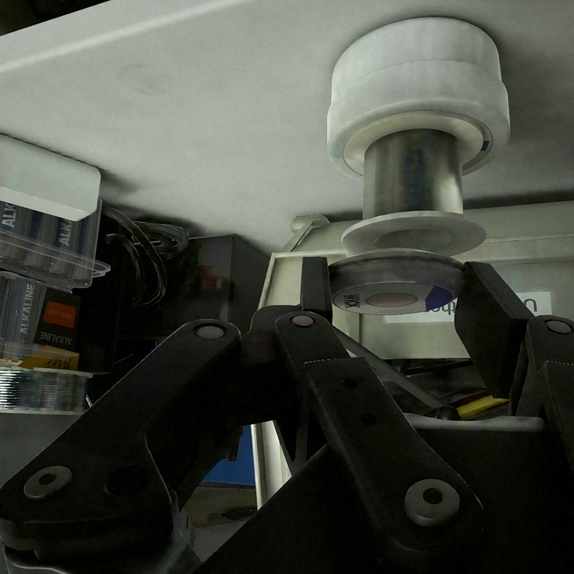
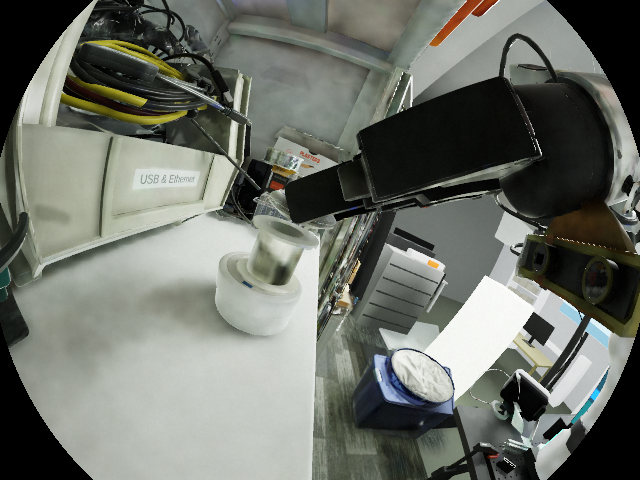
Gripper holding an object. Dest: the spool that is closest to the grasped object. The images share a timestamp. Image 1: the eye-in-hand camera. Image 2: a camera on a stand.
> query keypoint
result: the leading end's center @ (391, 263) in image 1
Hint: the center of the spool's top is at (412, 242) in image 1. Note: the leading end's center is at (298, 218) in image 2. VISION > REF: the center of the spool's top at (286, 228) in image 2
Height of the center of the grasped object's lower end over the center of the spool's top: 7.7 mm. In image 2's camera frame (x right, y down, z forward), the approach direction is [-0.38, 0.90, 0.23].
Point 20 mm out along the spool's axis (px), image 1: (413, 306)
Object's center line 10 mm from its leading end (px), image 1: (392, 295)
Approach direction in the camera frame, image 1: [0.04, -0.97, 0.24]
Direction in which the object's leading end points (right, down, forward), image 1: [0.02, -0.95, 0.30]
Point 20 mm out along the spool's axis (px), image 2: (298, 197)
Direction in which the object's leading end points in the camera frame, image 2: [-0.43, 0.86, 0.27]
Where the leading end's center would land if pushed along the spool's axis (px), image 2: (294, 229)
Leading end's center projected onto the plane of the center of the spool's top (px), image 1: (391, 239)

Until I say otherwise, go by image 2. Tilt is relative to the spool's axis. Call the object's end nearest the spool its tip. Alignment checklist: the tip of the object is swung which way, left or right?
left

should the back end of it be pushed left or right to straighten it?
left

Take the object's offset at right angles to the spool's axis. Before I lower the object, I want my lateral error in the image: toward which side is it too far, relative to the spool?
The right.

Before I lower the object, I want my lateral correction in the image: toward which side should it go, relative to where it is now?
The left.

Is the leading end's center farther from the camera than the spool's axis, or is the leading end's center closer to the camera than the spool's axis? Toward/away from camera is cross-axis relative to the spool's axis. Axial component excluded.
Farther

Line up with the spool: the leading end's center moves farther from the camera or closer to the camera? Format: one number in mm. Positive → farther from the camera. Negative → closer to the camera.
-5

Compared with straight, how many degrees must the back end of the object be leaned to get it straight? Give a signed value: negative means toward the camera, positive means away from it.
+3°

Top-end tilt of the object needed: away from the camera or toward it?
The top end needs tilting 3° away from the camera.

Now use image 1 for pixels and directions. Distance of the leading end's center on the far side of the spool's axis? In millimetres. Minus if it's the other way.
-3
